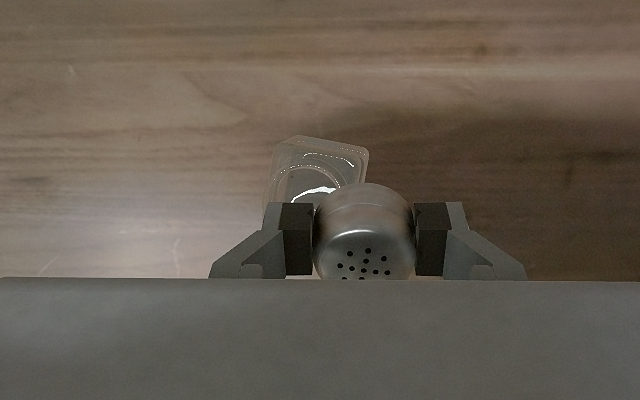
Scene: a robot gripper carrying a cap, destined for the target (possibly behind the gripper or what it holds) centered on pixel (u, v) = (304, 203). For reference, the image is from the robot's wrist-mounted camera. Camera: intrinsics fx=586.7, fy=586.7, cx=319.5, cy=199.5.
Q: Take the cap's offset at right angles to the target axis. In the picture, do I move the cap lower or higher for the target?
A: Move it higher in the picture.

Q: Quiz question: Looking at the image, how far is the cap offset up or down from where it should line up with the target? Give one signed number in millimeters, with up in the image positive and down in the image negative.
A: -5.1 mm

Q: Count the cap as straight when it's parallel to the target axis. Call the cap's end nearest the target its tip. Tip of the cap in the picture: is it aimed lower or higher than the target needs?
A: higher

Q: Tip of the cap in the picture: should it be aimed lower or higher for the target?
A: lower

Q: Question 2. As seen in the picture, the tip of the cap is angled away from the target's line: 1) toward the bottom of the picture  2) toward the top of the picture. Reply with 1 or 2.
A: 2

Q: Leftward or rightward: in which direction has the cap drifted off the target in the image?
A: Rightward

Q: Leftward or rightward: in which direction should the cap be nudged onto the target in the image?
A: Leftward

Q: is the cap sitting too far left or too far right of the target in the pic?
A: too far right
